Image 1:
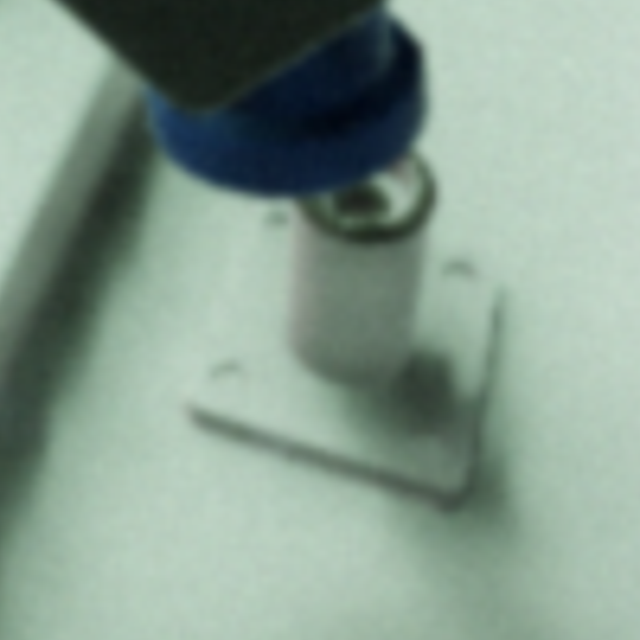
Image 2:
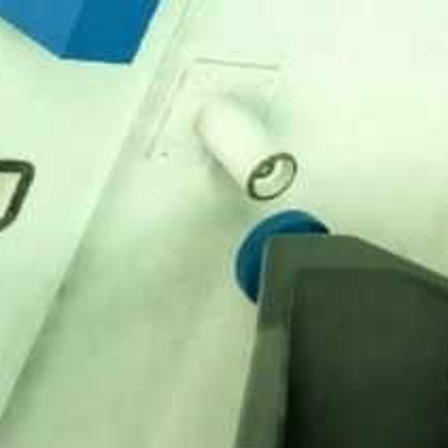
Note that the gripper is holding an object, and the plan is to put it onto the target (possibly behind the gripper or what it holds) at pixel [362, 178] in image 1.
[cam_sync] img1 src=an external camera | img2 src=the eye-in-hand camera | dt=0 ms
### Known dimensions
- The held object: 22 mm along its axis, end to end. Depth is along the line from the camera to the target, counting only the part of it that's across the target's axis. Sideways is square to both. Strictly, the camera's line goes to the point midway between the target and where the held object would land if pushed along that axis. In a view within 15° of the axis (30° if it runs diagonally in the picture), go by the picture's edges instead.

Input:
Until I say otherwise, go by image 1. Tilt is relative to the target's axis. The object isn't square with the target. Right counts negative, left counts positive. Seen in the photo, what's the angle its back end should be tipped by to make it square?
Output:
-8°
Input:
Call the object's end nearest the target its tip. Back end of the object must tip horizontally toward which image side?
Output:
Right
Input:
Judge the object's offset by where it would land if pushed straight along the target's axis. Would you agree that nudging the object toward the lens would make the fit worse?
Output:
Yes
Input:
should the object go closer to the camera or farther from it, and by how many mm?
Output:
farther from the camera, 4.9 mm
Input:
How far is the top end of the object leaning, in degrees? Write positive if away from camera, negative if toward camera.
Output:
+11°
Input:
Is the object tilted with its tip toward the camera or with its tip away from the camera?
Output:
It's tilted 11° with its tip toward the camera.
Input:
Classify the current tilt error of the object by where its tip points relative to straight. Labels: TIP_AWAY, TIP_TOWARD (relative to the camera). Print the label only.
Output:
TIP_TOWARD
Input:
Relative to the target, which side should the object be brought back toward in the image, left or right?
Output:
Right
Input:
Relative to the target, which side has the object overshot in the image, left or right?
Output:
Left
